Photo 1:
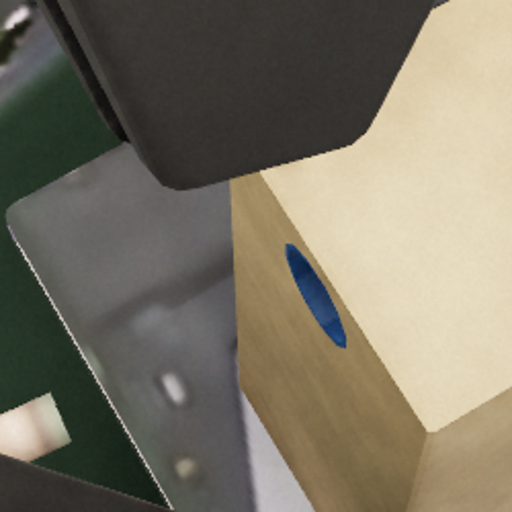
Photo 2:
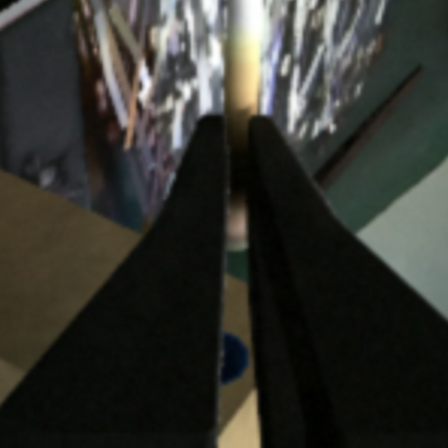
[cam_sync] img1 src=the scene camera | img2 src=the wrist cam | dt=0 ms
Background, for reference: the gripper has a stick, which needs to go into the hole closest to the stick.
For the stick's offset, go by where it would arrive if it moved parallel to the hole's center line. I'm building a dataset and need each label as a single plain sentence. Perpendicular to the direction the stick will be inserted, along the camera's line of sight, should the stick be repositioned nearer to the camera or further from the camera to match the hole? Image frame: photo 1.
It should be repositioned further from the camera.
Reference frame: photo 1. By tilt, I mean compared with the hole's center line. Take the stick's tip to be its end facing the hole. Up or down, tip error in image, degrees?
Down 4°
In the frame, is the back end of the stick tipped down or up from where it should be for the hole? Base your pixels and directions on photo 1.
up
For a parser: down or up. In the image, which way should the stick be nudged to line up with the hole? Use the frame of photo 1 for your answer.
down
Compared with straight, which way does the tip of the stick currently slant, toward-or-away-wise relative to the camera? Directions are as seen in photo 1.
Toward the camera
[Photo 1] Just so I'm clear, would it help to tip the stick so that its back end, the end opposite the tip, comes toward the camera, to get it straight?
Yes
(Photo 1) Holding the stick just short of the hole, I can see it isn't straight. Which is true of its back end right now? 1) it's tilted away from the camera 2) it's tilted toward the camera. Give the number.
1
